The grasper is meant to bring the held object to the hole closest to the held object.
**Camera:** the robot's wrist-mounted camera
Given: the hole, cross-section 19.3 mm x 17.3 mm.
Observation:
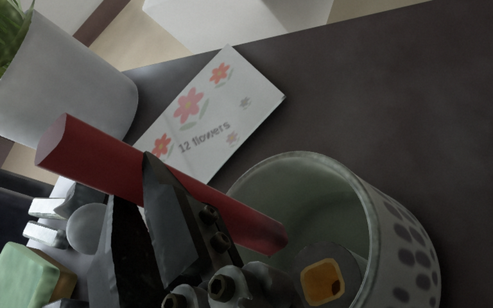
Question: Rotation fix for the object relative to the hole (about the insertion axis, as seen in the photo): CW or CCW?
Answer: CW
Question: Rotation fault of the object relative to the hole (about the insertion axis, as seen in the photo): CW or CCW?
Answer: CCW
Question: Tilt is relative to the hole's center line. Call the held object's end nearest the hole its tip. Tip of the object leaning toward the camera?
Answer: Yes
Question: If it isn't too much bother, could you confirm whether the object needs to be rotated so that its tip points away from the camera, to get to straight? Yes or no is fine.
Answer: Yes
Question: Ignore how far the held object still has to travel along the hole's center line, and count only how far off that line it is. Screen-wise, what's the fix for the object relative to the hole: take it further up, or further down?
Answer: Take it further down on the screen.
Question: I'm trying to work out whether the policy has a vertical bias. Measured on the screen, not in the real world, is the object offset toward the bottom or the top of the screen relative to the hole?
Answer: Top
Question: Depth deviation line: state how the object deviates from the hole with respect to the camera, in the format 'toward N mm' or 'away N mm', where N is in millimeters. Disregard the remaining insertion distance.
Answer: away 20.8 mm
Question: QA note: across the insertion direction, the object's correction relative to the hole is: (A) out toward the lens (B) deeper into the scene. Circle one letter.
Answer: A
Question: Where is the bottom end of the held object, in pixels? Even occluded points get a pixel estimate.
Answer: (273, 239)
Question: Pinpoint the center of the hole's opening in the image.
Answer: (321, 281)
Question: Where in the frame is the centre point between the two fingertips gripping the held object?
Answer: (134, 168)
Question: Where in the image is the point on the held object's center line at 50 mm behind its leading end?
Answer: (208, 209)
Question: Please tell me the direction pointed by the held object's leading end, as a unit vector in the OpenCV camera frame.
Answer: [0.62, 0.41, 0.67]
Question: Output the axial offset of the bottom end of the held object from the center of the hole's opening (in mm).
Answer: 24.6 mm
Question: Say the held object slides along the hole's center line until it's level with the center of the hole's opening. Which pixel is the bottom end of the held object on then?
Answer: (297, 250)
